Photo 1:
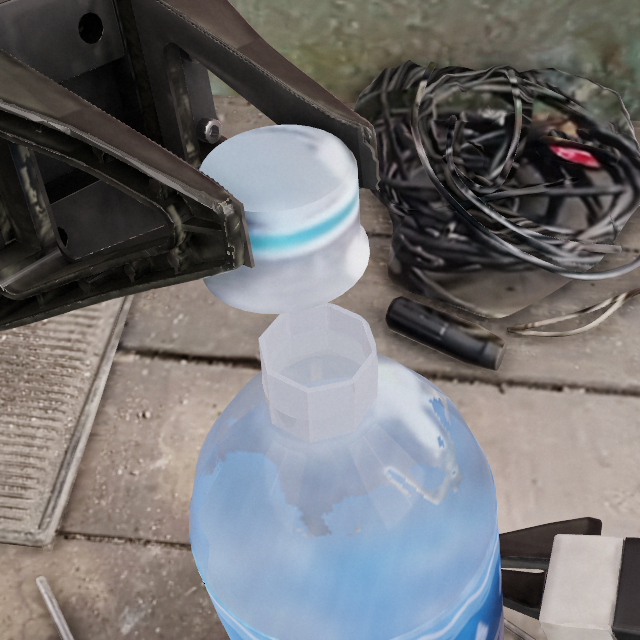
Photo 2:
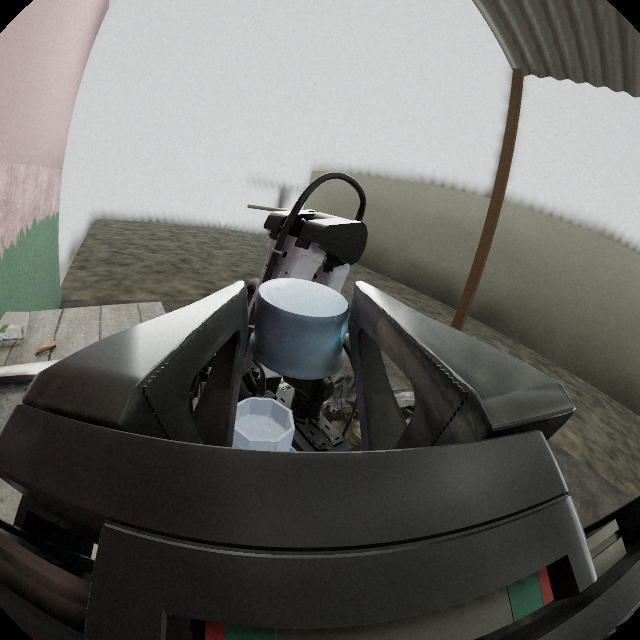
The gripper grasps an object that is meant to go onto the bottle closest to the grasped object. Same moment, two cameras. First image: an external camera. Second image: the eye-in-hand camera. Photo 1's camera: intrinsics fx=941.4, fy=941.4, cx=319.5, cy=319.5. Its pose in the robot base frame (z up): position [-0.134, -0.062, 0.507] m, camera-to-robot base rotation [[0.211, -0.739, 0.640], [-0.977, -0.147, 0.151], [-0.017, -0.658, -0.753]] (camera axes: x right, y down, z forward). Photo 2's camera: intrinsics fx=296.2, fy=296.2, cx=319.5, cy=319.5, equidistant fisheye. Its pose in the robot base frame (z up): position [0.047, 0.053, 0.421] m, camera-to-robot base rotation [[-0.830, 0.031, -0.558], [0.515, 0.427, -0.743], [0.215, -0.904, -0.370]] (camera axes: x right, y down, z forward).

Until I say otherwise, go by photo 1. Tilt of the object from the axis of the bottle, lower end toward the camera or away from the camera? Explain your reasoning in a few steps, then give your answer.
Lower end at [285, 257]
20 mm back along its center line: [274, 176]
If it were straight, that would be at [280, 181]
The difference has a component of 5.7 px away from the camera
At about 3.49 px/mm, that's 5.7 / 3.49 = 1.6 mm
Its tail end leans asin(1.6 / 20) = 5° that way, so its lower end points toward the camera
Answer: toward
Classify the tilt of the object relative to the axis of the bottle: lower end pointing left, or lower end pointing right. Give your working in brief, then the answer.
Lower end at [285, 257]
20 mm back along its center line: [274, 176]
If it were straight, that would be at [280, 181]
The difference has a component of 5.4 px left
At about 5.34 px/mm, that's 5.4 / 5.34 = 1.0 mm
Its tail end leans asin(1.0 / 20) = 3° that way, so its lower end points right
Answer: right
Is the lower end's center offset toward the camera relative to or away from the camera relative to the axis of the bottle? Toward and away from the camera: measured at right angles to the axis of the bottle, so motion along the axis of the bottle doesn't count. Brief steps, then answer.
Photo 1: lower end at [285, 257], bottle at [317, 345]
Photo 2: lower end at [297, 349], bottle at [262, 417]
Let g be the gap along the axis, d the offset away from photo 1's camera, and s the offset to the right in photo 1
s ≈ -6.0 mm
In photo 1 it looks 18.0 mm out along the axis: 0.64 g + 0.77 d + 0.02 s = 18.0
In photo 2 it looks 25.7 mm out along the axis: 0.74 g - 0.46 d + 0.49 s = 25.7
Solving: g = 35.2 mm, d = -5.7 mm
Answer: toward
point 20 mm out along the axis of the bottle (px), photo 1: [315, 287]
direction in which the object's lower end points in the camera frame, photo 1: [0.07, 0.71, 0.70]
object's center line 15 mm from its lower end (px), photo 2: [304, 311]
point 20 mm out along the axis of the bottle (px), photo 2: [268, 379]
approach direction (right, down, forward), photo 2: [-0.21, 0.90, 0.37]
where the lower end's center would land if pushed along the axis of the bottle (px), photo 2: [282, 421]
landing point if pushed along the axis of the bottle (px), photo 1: [292, 365]
